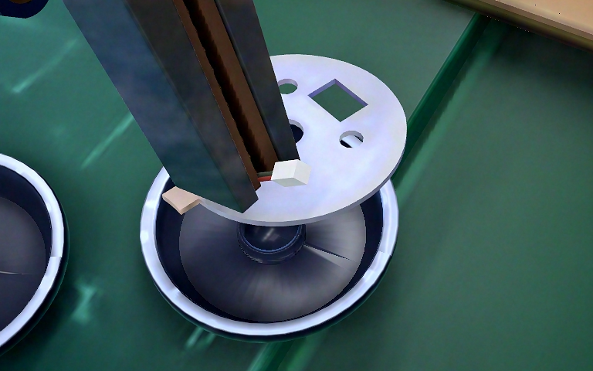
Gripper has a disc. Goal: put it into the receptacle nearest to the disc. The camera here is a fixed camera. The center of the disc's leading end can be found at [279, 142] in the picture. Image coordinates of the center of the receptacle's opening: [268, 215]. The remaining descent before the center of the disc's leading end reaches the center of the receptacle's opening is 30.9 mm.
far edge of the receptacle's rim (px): [250, 123]
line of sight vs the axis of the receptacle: 31°
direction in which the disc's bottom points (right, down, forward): [0.07, 0.65, 0.75]
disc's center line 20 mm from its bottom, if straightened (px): [269, 89]
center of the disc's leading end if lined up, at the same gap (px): [253, 148]
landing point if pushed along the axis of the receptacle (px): [291, 210]
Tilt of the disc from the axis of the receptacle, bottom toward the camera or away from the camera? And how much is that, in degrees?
9° toward
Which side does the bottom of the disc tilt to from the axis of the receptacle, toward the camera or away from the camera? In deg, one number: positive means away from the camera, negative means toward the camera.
-9
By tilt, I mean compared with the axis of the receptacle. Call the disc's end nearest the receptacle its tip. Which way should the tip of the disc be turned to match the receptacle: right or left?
Right
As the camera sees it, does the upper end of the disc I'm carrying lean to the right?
Yes
